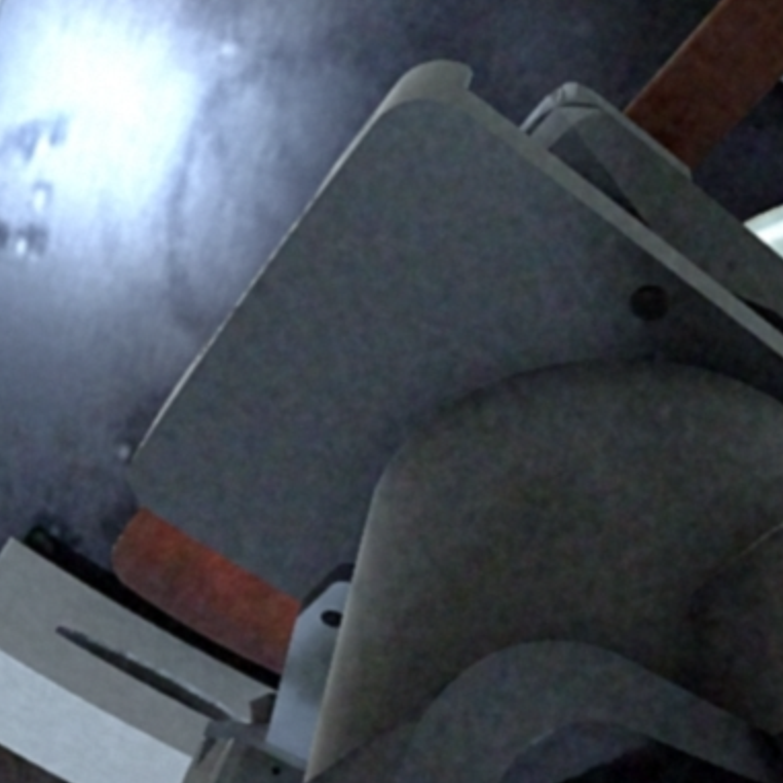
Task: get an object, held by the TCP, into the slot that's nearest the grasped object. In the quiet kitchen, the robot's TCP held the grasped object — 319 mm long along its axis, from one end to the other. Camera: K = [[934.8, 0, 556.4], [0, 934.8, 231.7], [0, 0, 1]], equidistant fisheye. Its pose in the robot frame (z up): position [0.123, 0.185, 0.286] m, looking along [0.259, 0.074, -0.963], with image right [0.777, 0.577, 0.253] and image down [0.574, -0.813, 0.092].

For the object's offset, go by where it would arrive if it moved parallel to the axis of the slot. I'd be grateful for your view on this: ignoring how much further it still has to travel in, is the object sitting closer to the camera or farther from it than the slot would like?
farther
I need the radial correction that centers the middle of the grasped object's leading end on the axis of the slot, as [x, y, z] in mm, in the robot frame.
[-0.2, -2.8, 8.5]
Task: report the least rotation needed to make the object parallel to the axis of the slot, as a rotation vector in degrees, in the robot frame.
[-7, 0, 1]
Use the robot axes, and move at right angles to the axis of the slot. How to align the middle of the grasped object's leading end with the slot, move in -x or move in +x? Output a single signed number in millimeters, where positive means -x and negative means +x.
0
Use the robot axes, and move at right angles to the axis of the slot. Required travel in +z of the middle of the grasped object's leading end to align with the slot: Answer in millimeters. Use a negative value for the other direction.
9
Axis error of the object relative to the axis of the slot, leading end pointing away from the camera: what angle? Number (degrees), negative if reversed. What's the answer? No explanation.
6.2
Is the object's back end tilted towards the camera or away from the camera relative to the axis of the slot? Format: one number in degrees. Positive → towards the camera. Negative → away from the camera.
6.2
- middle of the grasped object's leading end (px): [202, 633]
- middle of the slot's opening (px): [169, 684]
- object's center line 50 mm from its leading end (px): [278, 552]
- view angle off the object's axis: 37.7°
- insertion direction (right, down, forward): [-0.62, 0.75, 0.23]
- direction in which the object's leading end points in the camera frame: [-0.64, 0.69, 0.33]
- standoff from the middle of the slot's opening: 19 mm
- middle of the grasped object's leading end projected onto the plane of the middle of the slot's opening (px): [177, 665]
